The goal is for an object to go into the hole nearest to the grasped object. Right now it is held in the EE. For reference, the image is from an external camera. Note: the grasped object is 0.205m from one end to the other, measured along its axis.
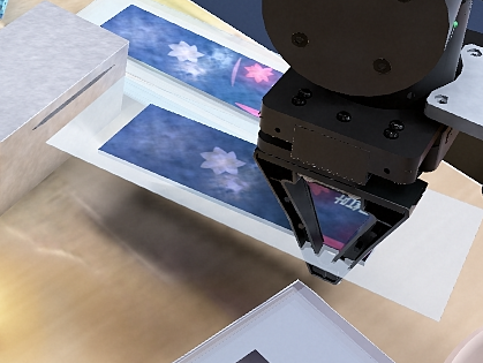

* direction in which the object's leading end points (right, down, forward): [-0.80, -0.31, 0.51]

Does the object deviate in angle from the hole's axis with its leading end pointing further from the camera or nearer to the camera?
further

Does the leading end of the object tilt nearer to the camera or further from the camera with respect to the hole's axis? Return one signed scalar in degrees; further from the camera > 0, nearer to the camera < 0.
+3

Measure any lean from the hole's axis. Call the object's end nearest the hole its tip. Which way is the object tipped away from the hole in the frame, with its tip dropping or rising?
dropping

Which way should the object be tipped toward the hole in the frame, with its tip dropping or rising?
rising
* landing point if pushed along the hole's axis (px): (71, 99)

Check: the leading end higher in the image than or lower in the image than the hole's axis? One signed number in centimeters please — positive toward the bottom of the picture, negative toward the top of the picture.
+0.28

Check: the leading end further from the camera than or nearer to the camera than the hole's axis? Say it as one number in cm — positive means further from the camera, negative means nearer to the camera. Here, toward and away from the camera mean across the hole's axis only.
-0.20

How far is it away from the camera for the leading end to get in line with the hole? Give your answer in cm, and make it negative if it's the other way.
+0.20
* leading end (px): (86, 107)
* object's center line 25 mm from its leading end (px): (124, 123)
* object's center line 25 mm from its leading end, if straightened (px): (123, 127)
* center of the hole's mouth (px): (75, 95)
